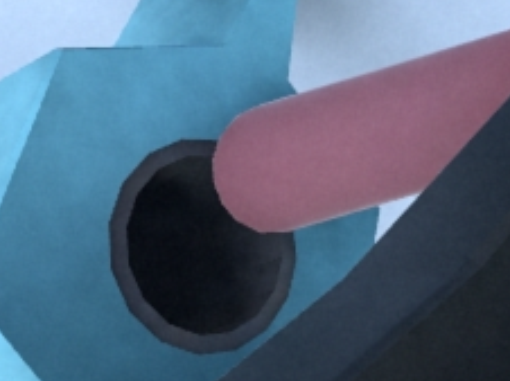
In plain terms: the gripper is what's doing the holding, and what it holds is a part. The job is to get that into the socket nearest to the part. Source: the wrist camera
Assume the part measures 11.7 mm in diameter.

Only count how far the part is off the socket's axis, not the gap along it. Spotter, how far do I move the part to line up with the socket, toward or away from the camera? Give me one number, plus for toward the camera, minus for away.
+5.8 mm
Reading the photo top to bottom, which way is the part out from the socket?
Toward the top
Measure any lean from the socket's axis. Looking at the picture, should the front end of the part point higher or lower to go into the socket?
lower
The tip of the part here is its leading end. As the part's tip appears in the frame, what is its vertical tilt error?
Tip tilted up
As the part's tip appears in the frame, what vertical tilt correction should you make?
Tip tilted down
